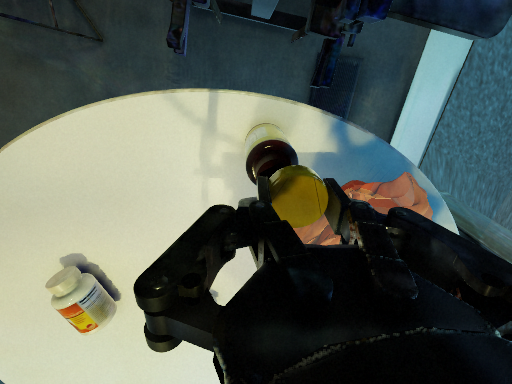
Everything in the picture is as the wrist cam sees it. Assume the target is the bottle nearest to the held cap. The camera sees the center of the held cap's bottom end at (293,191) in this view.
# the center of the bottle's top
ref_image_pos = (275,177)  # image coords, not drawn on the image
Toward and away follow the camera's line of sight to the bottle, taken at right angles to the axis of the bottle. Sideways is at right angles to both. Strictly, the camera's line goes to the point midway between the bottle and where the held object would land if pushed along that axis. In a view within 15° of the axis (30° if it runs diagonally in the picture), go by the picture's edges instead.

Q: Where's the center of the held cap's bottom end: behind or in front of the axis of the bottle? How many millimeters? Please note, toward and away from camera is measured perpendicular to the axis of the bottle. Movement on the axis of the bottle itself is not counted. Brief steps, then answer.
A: Leading end at (293,191), bottle at (275,177)
Gap along the axis ≈ 36.4 mm
Pushed straight on, it lands at (285,171)
Its miss has a component of 2.4 px toward the viewer
Scale that way ≈ 1.1 px/mm
Offset = 2.4 / 1.1 = 2.2 mm
Final answer: 2.2 mm in front
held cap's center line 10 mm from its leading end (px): (296,199)
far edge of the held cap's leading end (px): (301,214)
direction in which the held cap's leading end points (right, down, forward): [-0.04, -0.47, 0.88]
